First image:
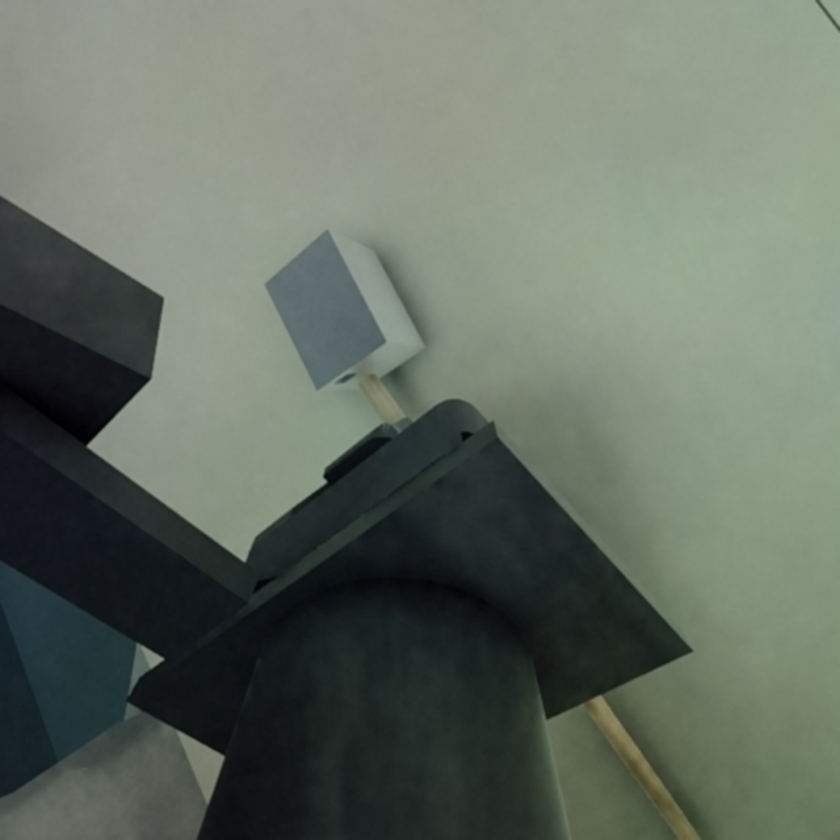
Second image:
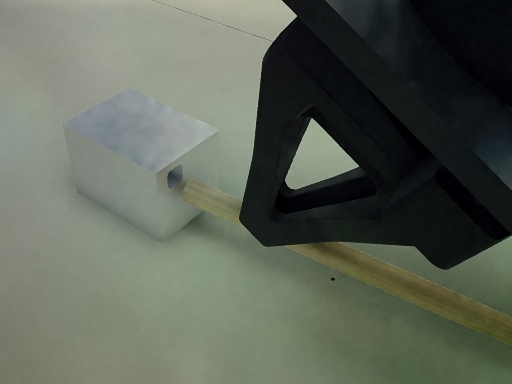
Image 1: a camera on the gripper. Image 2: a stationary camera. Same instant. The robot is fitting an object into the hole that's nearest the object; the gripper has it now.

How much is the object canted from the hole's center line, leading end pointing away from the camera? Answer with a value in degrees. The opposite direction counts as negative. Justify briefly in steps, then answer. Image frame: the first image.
If it were straight, the object would be seen about 75° from end-on
It's seen about 74° from end-on
Its rear end leans 75 - 74 = 1° towards the camera, so its leading end points away from the camera
=> +1
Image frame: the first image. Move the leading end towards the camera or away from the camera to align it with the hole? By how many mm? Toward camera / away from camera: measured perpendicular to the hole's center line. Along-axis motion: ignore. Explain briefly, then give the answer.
The first image: leading end at [365, 378], hole at [345, 378]
The second image: leading end at [187, 190], hole at [175, 176]
Let g be the gap along the axis, d the offset away from the first image's camera, and s the offset to the right in the first image
s ≈ 7.0 mm
In the first image it looks 3.6 mm out along the axis: 0.96 g + 0.27 d - 0.01 s = 3.6
In the second image it looks 2.2 mm across the axis (down is positive): 0.94 d - 0.35 s = 2.2
Solving: g = 2.4 mm, d = 4.9 mm
=> towards, 4.9 mm
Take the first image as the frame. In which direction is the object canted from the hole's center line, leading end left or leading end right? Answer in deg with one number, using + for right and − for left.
-8
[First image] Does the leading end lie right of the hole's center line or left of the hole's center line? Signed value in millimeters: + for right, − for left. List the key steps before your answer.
Leading end at [365, 378], hole at [345, 378]
Gap along the axis ≈ 2.4 mm
Pushed straight in, it lands at [363, 373]
Its miss has a component of 17.7 px right
Scale that way ≈ 2.53 px/mm
Offset = 17.7 / 2.53 = 7.0 mm
=> +7.0
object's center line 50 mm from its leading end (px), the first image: [437, 481]
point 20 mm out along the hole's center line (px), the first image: [368, 423]
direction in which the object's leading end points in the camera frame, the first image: [-0.57, -0.81, 0.15]
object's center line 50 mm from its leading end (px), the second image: [307, 242]
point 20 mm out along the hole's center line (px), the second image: [217, 199]
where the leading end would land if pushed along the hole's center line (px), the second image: [183, 187]
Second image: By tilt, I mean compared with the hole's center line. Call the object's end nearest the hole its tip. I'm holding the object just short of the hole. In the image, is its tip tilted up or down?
Down
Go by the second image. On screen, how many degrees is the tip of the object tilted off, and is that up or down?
4°, down
